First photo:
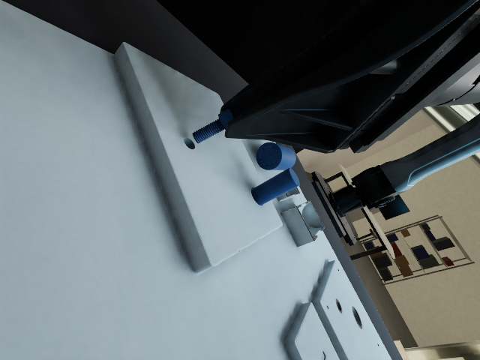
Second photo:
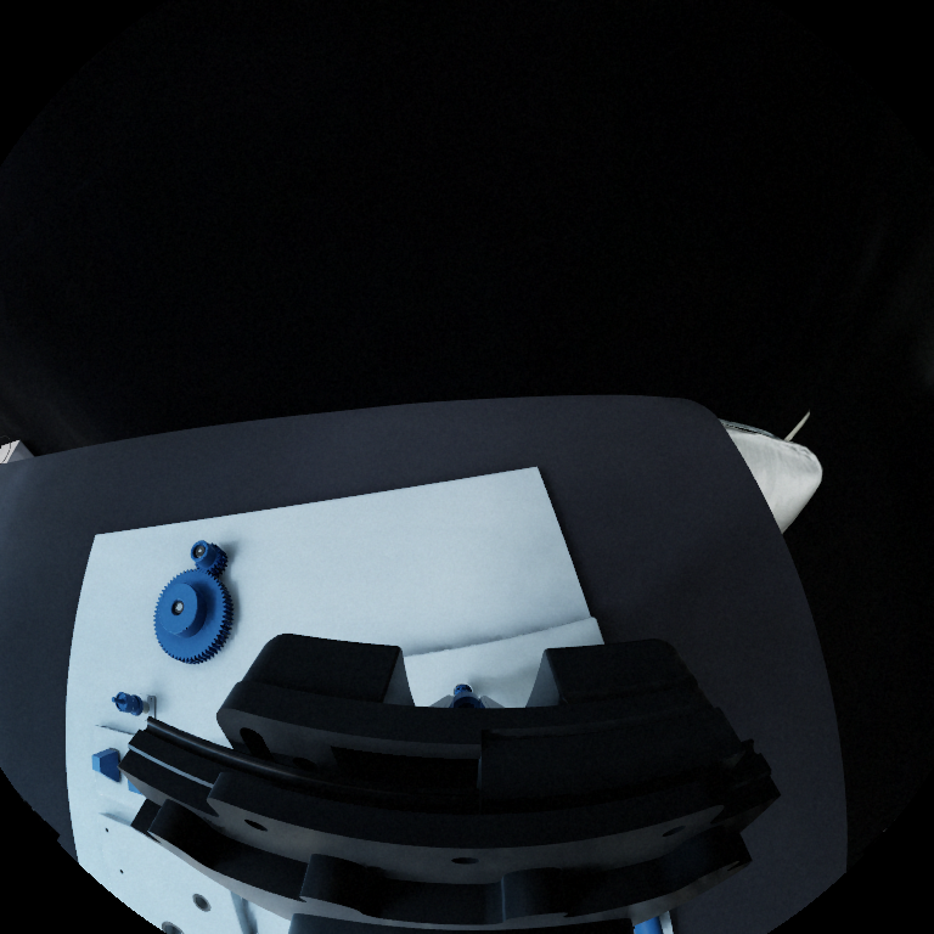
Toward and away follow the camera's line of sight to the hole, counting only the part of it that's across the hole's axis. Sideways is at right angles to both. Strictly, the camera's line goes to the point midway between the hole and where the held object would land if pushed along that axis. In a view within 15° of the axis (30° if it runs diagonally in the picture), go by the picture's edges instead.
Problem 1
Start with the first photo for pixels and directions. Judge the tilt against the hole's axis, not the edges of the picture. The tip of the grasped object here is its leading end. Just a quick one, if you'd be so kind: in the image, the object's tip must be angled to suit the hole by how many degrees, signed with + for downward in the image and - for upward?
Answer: +11°
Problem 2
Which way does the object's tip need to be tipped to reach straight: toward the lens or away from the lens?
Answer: Away from the lens, by 18°.
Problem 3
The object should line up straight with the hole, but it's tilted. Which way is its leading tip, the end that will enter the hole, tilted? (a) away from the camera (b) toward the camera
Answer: b
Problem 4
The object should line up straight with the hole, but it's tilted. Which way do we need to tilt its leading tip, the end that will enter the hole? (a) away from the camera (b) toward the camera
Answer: a
